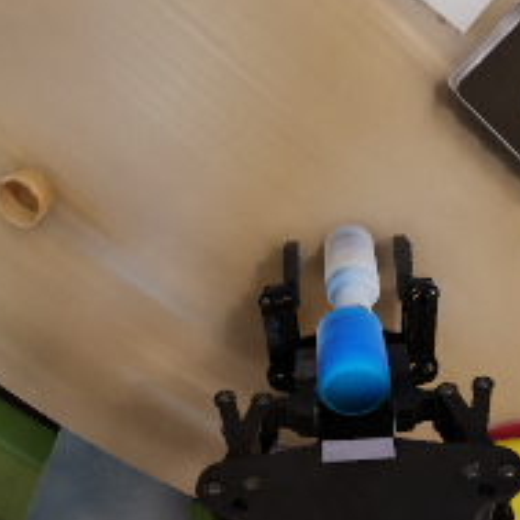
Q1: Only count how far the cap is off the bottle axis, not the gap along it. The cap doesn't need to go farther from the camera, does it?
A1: Yes, it does.
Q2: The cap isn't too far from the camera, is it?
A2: No, it isn't.
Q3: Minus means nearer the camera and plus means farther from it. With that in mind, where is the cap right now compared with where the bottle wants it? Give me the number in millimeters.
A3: -15.9 mm
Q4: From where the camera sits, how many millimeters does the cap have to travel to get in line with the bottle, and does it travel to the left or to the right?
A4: 2.9 mm, to the right
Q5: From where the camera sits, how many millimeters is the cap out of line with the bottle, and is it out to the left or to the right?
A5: 2.9 mm, to the left
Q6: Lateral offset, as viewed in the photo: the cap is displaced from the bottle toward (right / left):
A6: Left
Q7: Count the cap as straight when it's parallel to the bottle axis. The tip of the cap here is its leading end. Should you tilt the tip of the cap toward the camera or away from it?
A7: toward
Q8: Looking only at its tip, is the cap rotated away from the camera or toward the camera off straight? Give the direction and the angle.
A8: Away from the camera, 8.2°
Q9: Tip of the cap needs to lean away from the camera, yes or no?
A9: No
